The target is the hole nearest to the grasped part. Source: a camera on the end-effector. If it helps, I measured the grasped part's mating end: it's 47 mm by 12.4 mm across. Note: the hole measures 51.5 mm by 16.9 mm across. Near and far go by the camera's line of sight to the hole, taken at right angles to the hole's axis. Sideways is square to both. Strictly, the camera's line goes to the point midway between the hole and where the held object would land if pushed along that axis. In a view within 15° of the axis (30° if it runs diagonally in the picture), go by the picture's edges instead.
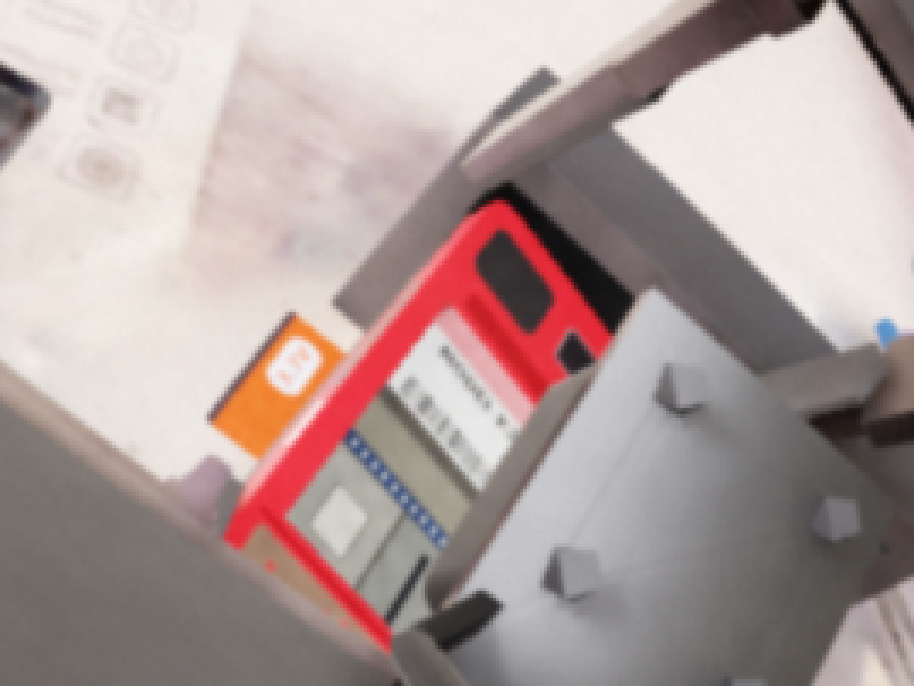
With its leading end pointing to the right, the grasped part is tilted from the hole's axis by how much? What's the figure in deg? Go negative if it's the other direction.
-1

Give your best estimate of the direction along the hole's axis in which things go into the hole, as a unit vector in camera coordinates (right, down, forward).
[0.37, -0.64, 0.67]

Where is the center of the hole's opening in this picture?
[568, 279]

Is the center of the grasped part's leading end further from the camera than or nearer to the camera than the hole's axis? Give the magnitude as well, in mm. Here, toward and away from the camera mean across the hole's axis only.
4.3 mm further

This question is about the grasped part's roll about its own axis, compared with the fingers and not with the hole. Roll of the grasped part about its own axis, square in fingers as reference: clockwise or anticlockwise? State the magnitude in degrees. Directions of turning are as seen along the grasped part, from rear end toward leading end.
13 degrees clockwise

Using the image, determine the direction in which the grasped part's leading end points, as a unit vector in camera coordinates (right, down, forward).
[0.36, -0.66, 0.66]

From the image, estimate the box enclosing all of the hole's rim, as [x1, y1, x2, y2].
[457, 173, 680, 379]

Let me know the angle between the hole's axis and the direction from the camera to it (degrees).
36

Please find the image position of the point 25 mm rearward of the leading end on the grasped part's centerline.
[503, 354]

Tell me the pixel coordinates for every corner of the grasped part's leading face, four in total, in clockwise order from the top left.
[463, 223], [504, 197], [628, 358], [585, 377]

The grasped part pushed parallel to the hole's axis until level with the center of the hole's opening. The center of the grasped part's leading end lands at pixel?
[550, 286]

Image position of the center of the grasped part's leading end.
[546, 290]

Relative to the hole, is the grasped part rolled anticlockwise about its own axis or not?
No

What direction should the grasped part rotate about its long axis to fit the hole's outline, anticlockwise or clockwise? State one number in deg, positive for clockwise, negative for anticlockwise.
-12
